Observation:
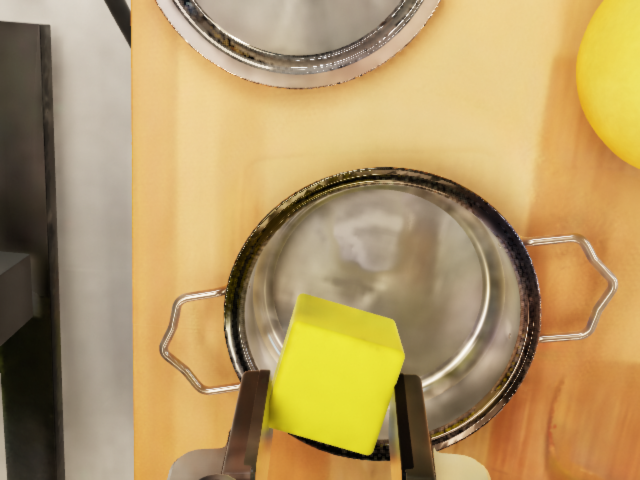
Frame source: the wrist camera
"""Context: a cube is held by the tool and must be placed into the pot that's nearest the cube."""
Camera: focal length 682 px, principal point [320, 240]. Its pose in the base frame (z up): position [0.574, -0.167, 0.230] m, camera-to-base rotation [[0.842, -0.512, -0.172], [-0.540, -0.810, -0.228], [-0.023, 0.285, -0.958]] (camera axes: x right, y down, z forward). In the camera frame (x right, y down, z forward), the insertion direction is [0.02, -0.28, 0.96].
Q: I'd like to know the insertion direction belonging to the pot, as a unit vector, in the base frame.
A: [0.00, 0.00, -1.00]

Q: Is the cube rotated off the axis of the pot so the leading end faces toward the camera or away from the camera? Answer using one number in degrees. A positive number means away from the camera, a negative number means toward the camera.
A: 6

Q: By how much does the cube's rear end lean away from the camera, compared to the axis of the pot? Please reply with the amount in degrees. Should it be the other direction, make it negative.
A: -6

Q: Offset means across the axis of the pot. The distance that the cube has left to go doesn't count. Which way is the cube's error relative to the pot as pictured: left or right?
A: Left

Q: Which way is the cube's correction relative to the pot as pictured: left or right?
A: Right

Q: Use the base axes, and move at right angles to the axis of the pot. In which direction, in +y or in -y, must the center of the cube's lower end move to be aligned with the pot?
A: -y

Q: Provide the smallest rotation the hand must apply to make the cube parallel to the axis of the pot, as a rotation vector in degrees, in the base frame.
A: [5, -3, 0]

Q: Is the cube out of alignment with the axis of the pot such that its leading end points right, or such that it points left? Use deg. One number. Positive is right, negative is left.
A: -1

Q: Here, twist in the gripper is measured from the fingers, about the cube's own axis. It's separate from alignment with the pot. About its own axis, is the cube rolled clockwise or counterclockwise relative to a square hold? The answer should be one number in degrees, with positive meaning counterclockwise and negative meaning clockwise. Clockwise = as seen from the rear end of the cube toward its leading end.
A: -16
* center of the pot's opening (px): [381, 324]
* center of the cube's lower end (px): [333, 351]
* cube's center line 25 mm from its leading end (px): [333, 384]
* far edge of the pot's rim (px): [390, 456]
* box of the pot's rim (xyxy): [230, 174, 535, 455]
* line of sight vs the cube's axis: 20°
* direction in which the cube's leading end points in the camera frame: [0.02, -0.18, 0.98]

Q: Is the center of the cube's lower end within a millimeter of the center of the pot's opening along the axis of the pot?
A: no
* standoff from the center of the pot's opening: 18.7 mm
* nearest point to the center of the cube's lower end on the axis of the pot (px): [385, 350]
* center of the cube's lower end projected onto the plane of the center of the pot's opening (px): [333, 325]
